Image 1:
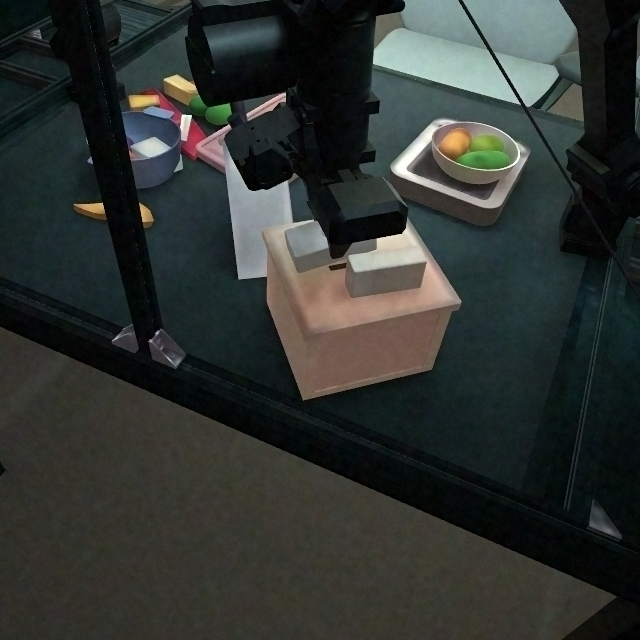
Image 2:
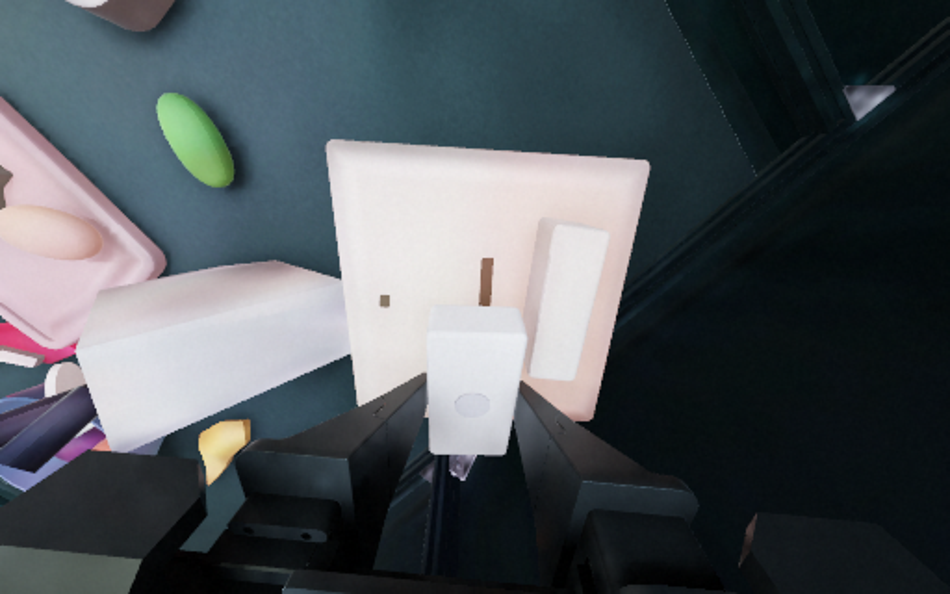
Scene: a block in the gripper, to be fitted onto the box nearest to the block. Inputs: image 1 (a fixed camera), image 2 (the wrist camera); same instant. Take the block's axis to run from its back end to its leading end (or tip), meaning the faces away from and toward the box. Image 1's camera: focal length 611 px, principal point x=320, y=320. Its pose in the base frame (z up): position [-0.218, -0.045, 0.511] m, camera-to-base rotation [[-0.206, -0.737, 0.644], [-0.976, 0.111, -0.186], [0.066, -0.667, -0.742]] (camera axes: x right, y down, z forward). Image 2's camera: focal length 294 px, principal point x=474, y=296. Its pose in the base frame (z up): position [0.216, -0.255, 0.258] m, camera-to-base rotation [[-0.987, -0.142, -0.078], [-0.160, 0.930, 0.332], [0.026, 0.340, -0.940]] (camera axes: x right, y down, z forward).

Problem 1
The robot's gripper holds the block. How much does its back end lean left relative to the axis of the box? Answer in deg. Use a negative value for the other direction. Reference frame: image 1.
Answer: 9
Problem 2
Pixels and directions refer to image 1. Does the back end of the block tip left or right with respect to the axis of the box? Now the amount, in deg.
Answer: 9° left
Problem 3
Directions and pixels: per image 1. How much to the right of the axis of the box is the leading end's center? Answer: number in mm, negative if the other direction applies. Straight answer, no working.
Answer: -26.8
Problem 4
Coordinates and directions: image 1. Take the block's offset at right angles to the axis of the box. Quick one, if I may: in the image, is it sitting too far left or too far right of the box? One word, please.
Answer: left
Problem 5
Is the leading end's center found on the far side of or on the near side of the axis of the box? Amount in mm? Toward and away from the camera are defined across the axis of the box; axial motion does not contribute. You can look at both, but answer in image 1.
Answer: 6.5 mm to the near side
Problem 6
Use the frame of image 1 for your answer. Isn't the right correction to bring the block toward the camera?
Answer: No
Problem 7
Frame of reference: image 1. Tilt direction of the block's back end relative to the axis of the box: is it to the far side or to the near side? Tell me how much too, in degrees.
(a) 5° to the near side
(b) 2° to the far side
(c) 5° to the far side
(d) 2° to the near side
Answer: a
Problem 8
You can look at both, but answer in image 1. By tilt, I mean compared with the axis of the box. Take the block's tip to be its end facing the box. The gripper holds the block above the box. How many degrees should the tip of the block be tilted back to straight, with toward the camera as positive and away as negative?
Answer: +5°
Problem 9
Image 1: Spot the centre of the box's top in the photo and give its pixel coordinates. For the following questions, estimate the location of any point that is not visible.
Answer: x=357, y=262
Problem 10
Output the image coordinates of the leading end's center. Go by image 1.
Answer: x=331, y=248
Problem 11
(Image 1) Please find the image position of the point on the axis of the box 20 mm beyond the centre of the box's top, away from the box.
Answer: x=360, y=247
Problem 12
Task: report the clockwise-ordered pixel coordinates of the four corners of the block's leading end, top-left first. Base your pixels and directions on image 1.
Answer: x=286, y=246, x=363, y=223, x=378, y=250, x=298, y=274
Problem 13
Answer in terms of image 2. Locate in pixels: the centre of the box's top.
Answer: x=482, y=306
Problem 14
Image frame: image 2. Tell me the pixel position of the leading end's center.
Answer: x=471, y=369
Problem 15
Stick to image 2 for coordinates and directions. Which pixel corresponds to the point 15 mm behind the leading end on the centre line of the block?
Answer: x=472, y=392
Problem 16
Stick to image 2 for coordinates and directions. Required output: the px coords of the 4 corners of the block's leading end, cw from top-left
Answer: x=431, y=302, x=520, y=305, x=502, y=420, x=433, y=419
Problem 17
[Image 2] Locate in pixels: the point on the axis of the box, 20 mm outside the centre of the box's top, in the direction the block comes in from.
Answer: x=485, y=321
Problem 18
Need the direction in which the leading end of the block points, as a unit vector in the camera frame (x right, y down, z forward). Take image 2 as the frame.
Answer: [-0.03, -0.50, 0.86]
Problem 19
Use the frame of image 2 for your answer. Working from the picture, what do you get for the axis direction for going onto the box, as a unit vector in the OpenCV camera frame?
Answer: [-0.03, -0.34, 0.94]
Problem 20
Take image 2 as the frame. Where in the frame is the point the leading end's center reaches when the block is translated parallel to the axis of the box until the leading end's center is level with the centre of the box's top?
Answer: x=471, y=349
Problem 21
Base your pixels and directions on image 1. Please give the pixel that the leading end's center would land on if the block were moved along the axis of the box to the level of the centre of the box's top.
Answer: x=329, y=264
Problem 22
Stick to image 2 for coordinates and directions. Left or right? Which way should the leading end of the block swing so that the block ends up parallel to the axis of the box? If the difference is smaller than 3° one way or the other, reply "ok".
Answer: ok
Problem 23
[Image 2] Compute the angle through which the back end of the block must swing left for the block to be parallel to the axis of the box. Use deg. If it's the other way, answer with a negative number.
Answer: -1
